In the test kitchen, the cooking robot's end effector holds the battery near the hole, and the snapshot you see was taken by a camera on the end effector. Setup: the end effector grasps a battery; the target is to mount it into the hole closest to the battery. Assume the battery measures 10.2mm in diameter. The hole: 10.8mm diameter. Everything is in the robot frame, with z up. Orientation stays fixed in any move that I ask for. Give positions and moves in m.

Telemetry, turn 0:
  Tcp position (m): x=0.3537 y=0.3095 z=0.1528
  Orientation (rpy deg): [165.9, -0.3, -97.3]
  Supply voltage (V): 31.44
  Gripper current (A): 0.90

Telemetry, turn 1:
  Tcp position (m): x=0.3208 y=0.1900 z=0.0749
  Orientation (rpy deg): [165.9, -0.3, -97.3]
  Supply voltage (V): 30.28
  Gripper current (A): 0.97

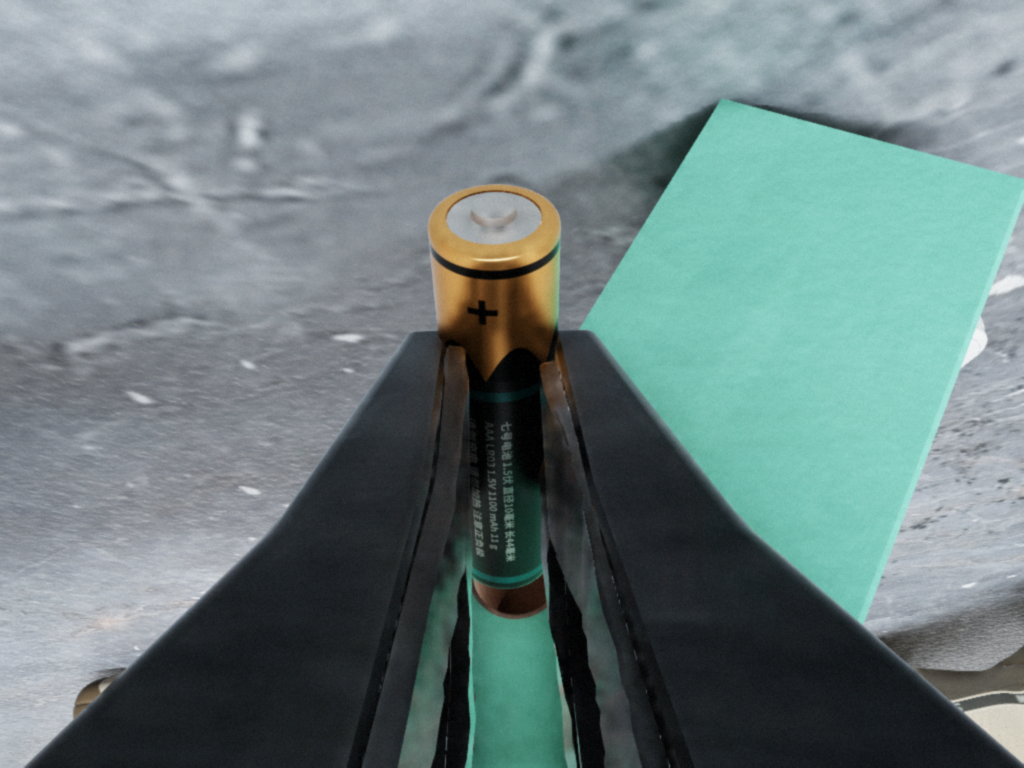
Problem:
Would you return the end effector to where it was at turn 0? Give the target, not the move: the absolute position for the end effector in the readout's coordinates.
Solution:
x=0.3537 y=0.3095 z=0.1528
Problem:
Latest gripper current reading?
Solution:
0.97 A
